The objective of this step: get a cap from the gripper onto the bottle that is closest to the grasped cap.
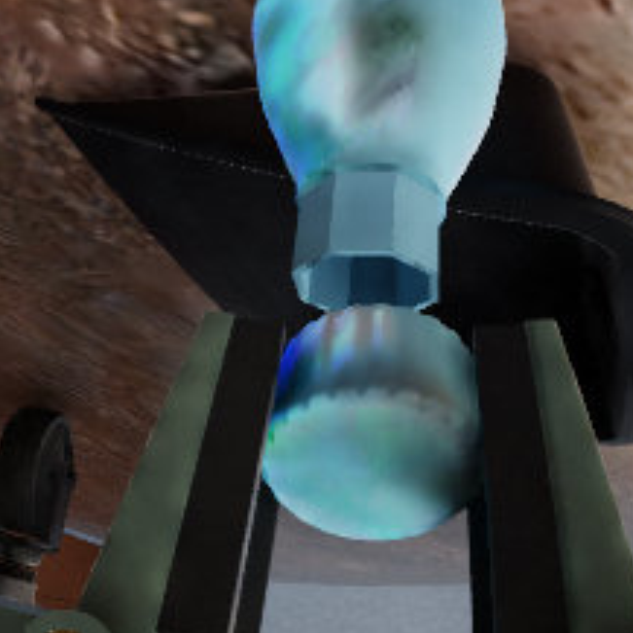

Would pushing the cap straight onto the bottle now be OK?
No. Tilt the cap's rear end 31° away from the camera, pivoting on its leading end. Shift the cap 2.8 mm left and 3.4 mm away from the camera. Then guide it straight on.
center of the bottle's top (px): (366, 287)
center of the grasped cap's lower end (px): (377, 386)
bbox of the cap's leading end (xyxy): [275, 301, 479, 458]
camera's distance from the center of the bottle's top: 12.8 cm
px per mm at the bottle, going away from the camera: 2.7
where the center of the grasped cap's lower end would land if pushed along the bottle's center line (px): (383, 279)
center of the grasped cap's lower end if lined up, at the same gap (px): (358, 393)
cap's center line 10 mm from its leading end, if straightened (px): (373, 447)
